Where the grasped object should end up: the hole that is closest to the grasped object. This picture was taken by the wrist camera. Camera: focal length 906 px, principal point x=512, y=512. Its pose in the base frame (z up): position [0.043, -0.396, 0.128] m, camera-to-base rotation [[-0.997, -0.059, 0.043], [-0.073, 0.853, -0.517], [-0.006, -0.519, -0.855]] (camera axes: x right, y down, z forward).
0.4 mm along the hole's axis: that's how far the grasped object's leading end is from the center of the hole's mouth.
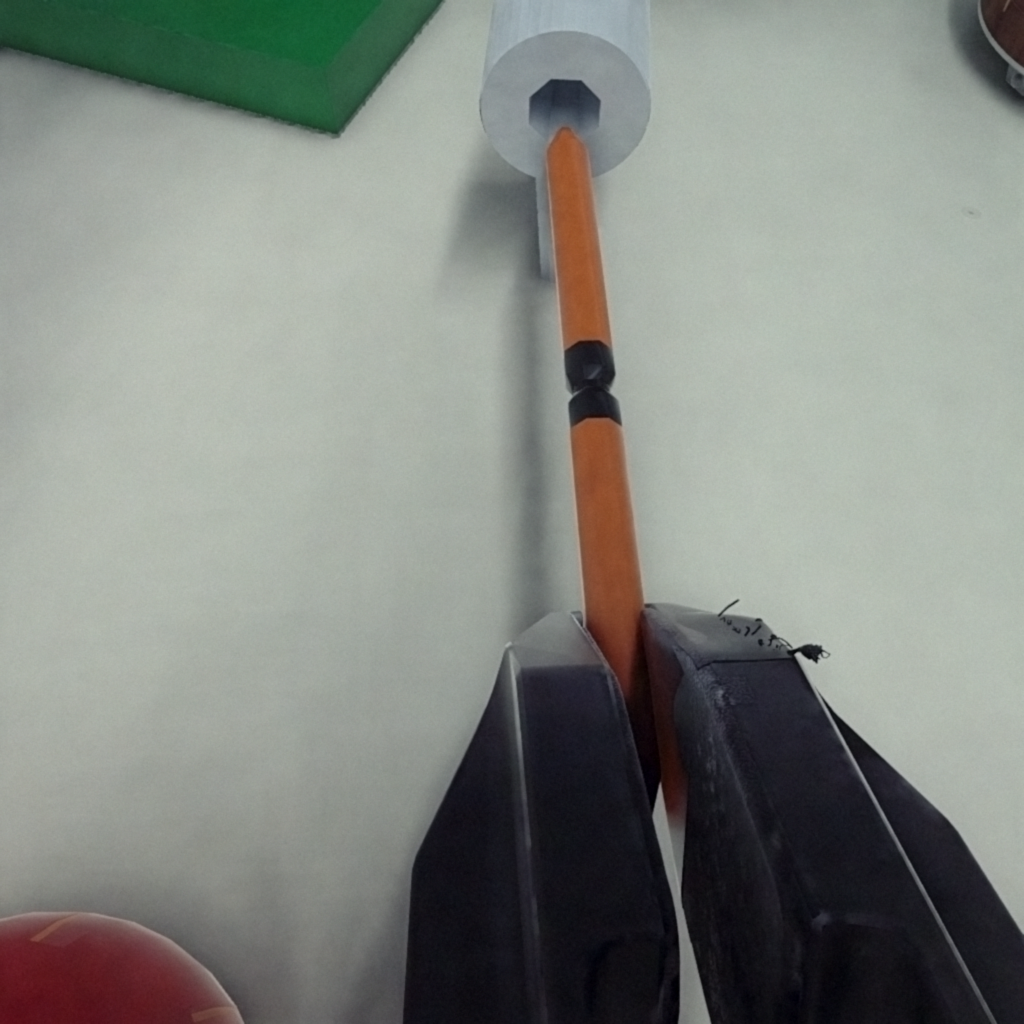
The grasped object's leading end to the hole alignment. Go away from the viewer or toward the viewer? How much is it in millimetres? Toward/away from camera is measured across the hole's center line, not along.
3.6 mm toward
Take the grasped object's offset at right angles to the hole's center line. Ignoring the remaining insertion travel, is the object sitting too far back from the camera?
Yes.
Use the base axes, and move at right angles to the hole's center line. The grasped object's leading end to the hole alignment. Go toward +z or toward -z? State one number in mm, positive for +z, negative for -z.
3.6
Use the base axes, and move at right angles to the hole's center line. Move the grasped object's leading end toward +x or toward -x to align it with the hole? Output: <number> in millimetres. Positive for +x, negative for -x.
0.2
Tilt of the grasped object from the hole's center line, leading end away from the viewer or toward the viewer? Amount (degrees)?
1° away
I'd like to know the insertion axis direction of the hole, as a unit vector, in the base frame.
[0.00, -1.00, 0.00]
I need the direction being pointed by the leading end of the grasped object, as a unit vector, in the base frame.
[0.11, -0.99, -0.02]
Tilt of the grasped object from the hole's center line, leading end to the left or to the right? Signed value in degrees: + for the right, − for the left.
-6
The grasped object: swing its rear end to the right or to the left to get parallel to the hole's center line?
Left
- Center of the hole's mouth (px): x=564, y=112
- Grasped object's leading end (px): x=564, y=133
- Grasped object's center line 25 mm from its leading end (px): x=575, y=238
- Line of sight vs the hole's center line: 35°
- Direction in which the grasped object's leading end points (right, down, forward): [-0.03, -0.84, 0.54]
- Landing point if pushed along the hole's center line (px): x=564, y=132
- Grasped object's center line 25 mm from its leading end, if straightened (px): x=557, y=240
